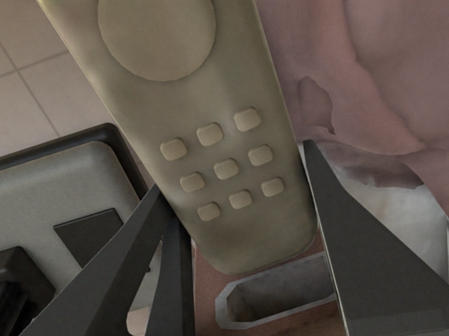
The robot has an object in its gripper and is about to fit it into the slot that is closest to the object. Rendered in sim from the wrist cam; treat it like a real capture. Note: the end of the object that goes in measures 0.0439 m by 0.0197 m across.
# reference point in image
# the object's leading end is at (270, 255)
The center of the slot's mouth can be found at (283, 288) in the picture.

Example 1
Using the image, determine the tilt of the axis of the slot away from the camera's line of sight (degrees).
45 deg
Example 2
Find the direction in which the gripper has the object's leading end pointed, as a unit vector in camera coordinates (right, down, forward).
[0.33, 0.71, 0.62]
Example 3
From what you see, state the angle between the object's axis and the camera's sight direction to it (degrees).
45 deg
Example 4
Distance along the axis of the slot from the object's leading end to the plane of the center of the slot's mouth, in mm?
7.9 mm
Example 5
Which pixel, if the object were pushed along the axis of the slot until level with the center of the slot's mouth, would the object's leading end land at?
(276, 269)
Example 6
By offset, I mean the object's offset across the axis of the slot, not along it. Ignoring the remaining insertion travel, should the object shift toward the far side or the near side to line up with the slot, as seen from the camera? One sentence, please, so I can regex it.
It should shift toward the near side.
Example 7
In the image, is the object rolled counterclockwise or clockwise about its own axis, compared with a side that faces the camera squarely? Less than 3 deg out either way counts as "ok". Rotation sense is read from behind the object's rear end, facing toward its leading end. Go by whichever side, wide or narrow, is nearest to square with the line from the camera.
clockwise
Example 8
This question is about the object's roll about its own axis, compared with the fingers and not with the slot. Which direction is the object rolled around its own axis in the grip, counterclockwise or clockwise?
counterclockwise
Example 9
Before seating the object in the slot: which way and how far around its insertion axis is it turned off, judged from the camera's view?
counterclockwise 2°
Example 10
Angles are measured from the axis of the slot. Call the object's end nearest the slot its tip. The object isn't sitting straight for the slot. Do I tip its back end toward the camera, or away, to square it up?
Away
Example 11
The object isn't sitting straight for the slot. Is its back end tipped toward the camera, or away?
Toward
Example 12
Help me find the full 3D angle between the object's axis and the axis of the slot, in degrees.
5 deg
